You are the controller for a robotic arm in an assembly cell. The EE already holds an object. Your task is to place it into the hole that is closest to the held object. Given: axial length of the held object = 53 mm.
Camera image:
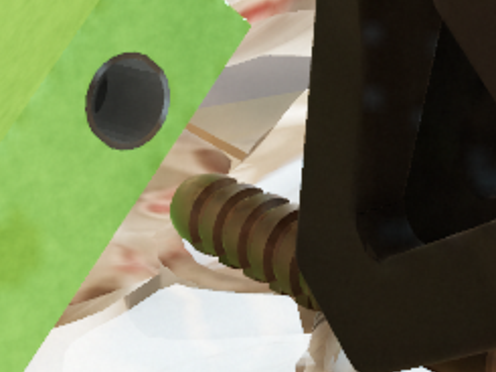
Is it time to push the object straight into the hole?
No. Tilt the object's rear end 4 deg toward the top of the picture and 3 deg toward the viewer, pivoting on its leading end. Shift the object 9 mm toward the top of the picture and 4 mm toward the viewer. Then slide it straight in.
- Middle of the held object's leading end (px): (195, 204)
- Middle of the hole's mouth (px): (128, 101)
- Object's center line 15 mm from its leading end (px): (275, 242)
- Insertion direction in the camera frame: [-0.58, -0.03, 0.82]
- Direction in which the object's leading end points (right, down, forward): [-0.60, -0.11, 0.79]
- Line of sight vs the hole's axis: 32 deg
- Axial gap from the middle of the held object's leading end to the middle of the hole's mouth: 14 mm
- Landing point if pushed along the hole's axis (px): (131, 184)
